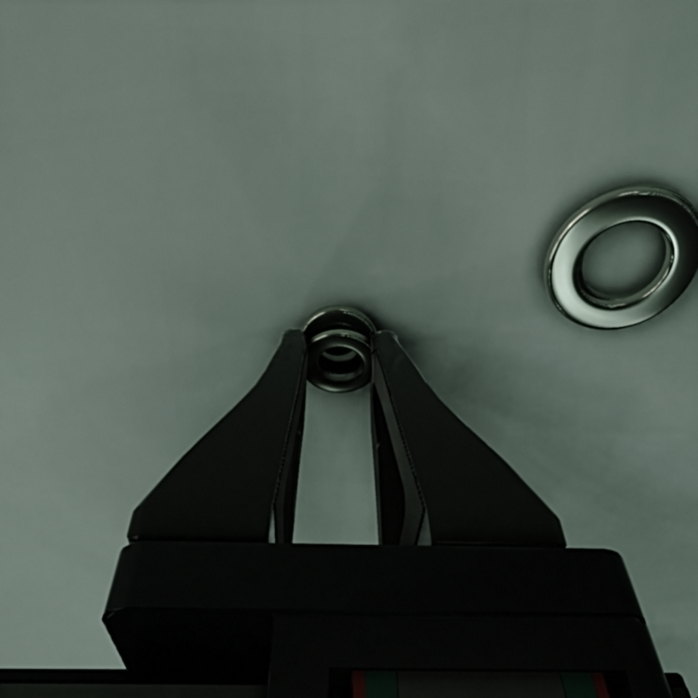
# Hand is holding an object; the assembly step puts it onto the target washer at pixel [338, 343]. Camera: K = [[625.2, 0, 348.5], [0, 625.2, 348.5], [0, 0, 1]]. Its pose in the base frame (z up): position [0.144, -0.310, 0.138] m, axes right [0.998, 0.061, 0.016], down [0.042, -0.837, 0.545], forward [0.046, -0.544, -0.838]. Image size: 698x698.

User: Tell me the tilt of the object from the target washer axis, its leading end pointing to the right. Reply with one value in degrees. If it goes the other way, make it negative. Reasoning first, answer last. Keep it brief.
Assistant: Leading end at (339, 359)
10 mm back along its center line: (339, 387)
If it were straight, that would be at (339, 383)
The difference has a component of 0.3 px to the left
At about 4.26 px/mm, that's 0.3 / 4.26 = 0.1 mm
Its tail end leans asin(0.1 / 10) = 1° that way, so its leading end points to the right
So: 1

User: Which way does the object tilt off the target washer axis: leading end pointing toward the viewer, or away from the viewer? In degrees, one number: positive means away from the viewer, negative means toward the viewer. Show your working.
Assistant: If it were straight, the object would be seen about 34° from end-on
It's seen about 41° from end-on
Its tail end leans 41 - 34 = 7° away from the viewer, so its leading end points toward the viewer
So: -7

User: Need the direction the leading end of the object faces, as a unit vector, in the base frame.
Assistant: [0.00, 0.12, -0.99]

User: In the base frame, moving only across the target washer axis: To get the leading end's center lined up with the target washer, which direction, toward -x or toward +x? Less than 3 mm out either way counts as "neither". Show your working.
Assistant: Move to the right ≈ -0.2 mm, along [1.00, 0.06, 0.00]
Move away from the viewer ≈ -1.9 mm, along [0.06, -1.00, 0.00]
x: -0.2 × 1.0 + -1.9 × 0.06 = -0.3 mm
So: neither

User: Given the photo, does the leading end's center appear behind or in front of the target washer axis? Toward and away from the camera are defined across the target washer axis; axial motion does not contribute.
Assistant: Behind

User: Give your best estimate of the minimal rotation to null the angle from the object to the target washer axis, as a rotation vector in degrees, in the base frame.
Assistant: [-7, 0, 0]

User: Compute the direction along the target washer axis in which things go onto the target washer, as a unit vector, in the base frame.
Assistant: [0.00, 0.00, -1.00]

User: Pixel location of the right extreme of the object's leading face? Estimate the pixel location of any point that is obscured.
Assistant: (379, 359)

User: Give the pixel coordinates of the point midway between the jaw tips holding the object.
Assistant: (339, 346)

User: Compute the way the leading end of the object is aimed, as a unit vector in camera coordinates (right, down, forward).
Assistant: [-0.01, -0.64, 0.77]

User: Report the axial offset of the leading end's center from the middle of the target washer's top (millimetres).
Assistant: 4.4 mm

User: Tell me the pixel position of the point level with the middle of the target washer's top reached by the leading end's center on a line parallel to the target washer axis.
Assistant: (339, 350)

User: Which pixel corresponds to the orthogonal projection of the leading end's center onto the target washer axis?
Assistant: (338, 353)
